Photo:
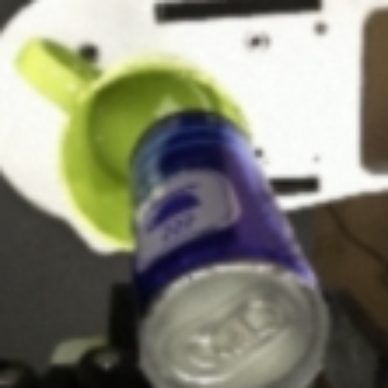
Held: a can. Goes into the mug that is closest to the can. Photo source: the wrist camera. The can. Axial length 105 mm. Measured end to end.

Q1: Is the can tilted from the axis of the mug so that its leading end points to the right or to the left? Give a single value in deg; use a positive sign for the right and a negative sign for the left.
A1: -3

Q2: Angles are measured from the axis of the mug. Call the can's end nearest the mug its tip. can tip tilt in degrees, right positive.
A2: -3

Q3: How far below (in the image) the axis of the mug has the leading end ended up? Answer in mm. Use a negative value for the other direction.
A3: -1

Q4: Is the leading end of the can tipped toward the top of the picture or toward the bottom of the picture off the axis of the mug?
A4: Up

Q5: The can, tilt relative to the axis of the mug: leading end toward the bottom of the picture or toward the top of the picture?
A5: Up
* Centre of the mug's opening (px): (155, 163)
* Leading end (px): (191, 168)
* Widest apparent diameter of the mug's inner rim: 185 px
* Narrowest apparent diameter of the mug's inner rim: 178 px
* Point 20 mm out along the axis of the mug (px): (155, 176)

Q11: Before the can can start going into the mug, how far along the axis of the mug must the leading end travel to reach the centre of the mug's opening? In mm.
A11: Hard to tell from nearly end-on: probably 0 to 24 mm. A look from the side would settle it.
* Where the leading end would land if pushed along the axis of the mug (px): (190, 161)
